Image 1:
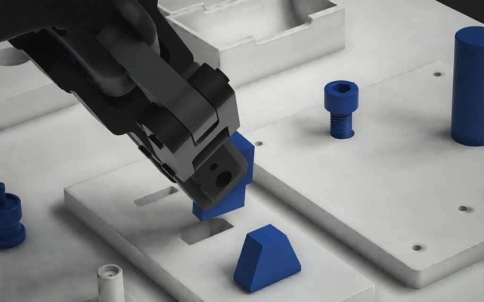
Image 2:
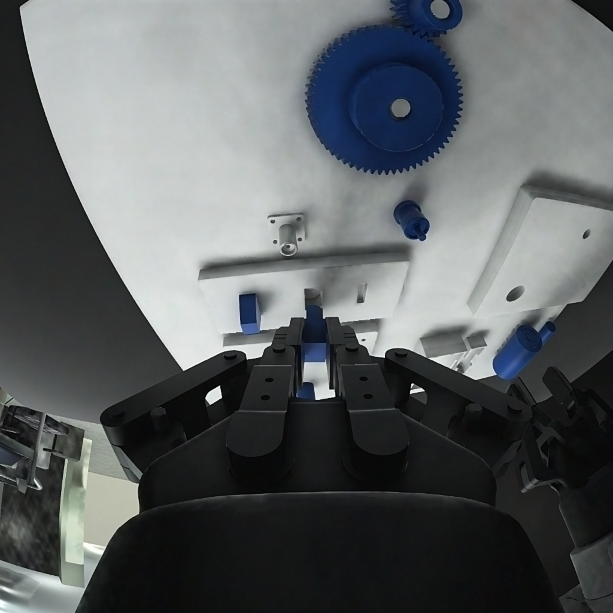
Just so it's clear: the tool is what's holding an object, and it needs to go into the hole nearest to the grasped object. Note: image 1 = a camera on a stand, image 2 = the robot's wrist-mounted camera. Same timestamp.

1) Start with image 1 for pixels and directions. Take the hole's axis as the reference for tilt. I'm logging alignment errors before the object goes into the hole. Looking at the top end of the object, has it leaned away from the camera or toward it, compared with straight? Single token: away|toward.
toward
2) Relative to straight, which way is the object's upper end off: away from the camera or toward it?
Its upper end is off toward the camera.
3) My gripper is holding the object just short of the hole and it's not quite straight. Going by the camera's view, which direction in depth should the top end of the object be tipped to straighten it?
Away from the camera
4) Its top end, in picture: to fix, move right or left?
left
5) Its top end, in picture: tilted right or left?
right
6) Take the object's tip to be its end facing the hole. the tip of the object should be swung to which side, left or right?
right
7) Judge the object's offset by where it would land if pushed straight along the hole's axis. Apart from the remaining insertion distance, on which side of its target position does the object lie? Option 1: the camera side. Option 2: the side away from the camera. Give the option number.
2
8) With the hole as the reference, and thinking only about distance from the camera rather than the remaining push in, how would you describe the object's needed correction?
Closer to the camera
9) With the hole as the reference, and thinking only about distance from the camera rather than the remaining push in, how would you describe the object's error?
Further from the camera than the target
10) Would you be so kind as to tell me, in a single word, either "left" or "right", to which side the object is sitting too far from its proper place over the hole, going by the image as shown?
right
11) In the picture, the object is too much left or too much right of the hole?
Too much right
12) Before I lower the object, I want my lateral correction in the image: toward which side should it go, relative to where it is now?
The left.
